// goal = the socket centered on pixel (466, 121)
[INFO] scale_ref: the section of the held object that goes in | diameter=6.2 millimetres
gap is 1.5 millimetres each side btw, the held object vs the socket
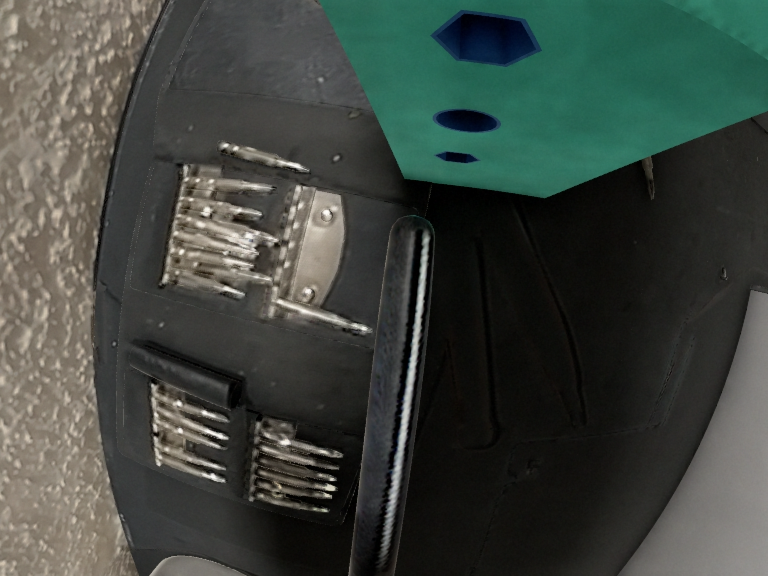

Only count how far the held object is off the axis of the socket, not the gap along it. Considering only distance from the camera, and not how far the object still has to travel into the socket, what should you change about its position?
Move it farther from the camera
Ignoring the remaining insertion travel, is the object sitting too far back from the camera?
No.
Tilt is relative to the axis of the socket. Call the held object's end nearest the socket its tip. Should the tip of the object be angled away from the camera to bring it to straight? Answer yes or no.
no
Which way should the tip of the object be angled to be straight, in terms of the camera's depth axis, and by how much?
Toward the camera, 6°
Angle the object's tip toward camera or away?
toward
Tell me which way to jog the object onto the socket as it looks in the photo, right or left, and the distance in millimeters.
Right, 5.8 millimeters
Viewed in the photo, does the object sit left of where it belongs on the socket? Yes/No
Yes
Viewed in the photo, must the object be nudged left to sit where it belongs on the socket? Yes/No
No
